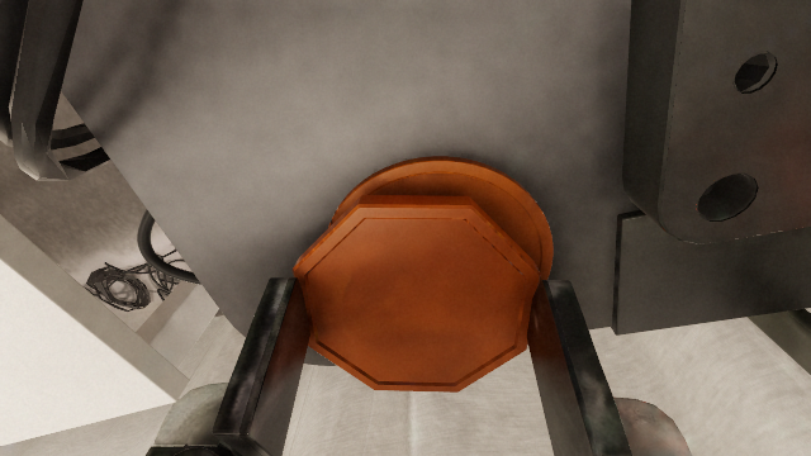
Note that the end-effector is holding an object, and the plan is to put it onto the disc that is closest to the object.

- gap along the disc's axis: 5.7 mm
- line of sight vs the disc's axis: 38 degrees

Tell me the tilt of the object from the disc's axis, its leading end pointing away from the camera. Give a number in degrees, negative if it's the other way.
5

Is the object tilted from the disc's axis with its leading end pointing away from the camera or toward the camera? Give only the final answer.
away
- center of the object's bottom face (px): x=415, y=296
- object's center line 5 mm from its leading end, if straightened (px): x=415, y=309
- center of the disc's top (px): x=436, y=267
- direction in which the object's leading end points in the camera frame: [0.03, -0.45, 0.89]
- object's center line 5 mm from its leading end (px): x=415, y=308
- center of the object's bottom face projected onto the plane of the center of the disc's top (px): x=415, y=283

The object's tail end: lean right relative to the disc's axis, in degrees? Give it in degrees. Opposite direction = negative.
0

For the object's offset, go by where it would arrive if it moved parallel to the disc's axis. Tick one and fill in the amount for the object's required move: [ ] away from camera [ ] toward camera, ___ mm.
Toward camera, 6.0 mm

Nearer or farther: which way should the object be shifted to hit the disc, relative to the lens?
Nearer
